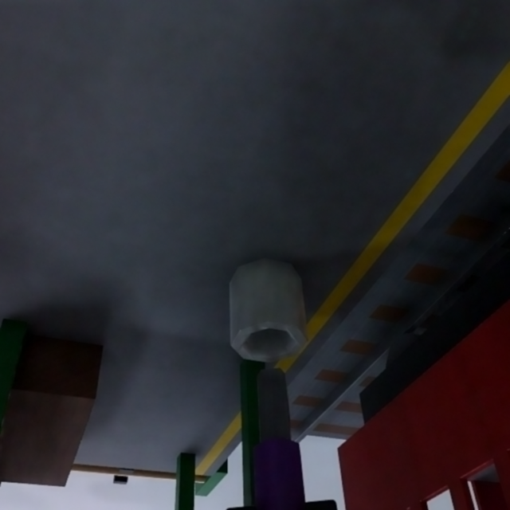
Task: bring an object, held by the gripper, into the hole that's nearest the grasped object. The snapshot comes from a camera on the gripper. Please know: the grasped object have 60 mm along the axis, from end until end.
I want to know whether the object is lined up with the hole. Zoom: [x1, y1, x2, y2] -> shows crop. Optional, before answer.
[170, 290, 360, 480]
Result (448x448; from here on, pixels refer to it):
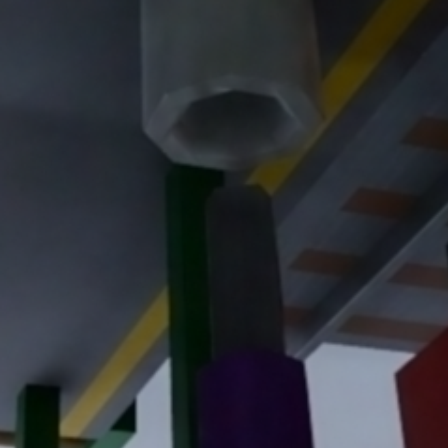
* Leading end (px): [240, 197]
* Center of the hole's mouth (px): [234, 126]
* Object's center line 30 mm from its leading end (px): [256, 427]
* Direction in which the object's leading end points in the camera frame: [-0.04, -0.68, 0.73]
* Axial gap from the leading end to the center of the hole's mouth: 11 mm
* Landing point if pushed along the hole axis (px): [235, 123]
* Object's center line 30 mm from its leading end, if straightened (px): [255, 442]
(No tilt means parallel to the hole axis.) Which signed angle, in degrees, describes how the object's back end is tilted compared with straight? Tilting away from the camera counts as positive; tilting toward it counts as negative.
-7°
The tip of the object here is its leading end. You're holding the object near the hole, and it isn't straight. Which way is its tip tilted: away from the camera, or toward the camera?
away
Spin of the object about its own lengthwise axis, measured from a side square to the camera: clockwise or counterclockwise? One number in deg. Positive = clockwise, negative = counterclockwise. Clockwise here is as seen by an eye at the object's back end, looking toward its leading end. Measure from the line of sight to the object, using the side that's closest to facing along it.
-4
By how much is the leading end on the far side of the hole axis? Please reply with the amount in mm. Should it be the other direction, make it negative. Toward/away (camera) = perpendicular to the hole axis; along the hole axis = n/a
-1
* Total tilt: 7°
